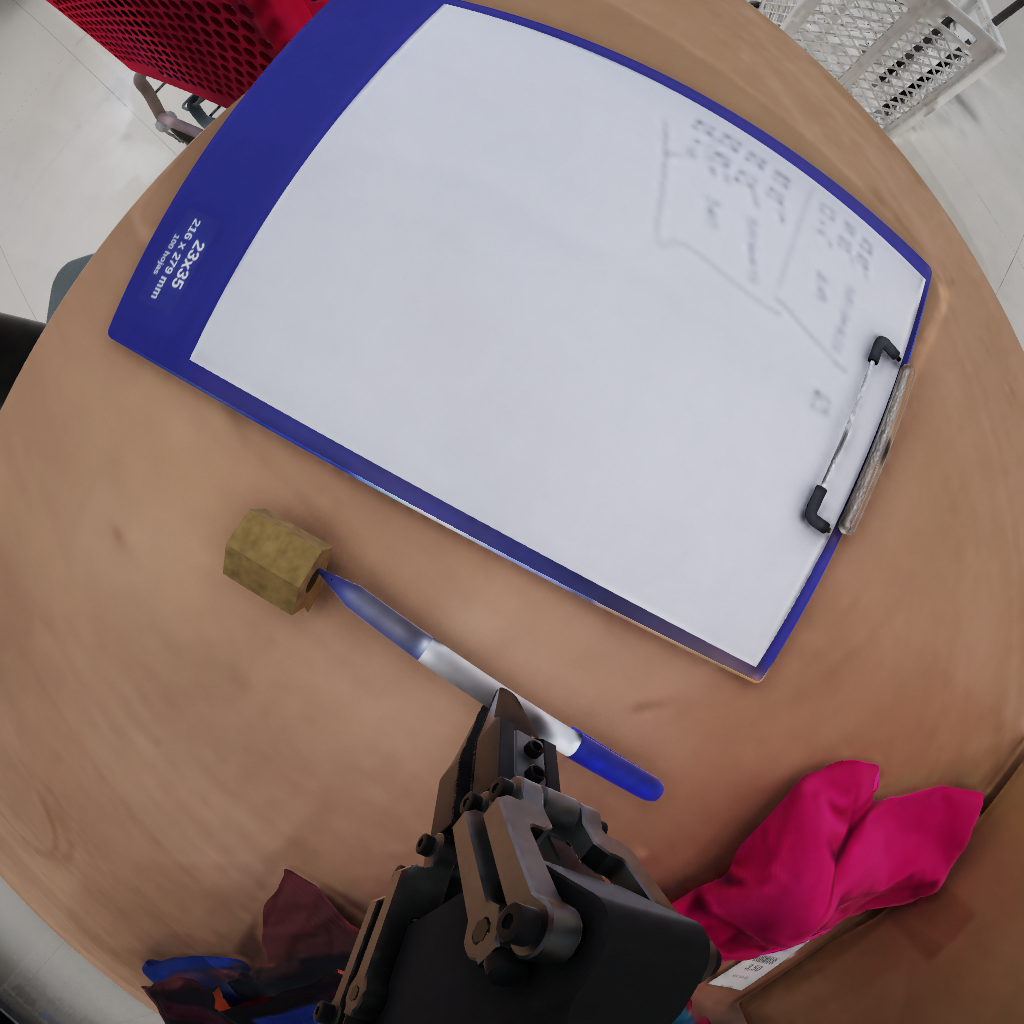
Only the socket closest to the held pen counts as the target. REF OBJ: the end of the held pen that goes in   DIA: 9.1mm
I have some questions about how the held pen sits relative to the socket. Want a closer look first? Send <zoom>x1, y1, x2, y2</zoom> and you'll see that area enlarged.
<zoom>270, 490, 420, 640</zoom>
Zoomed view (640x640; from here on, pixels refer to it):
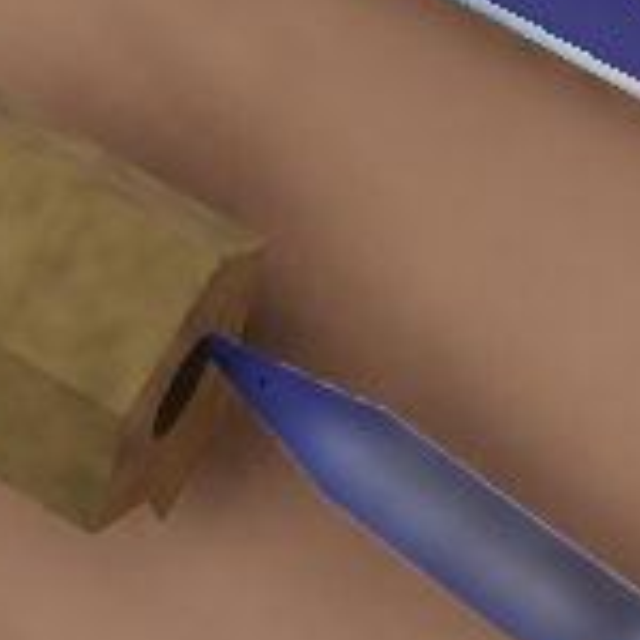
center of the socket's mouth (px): (182, 386)
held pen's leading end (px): (205, 338)
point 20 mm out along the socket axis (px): (386, 499)
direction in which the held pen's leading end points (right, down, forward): [-0.81, -0.59, -0.04]
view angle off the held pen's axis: 79°
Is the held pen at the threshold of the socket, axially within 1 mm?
yes
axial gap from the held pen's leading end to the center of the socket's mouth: 0.4 mm
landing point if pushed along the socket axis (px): (201, 335)
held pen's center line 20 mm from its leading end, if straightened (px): (412, 452)
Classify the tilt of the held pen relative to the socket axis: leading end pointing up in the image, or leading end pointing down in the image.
up
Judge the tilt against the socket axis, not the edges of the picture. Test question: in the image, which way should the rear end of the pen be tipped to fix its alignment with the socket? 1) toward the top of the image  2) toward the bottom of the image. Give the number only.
1
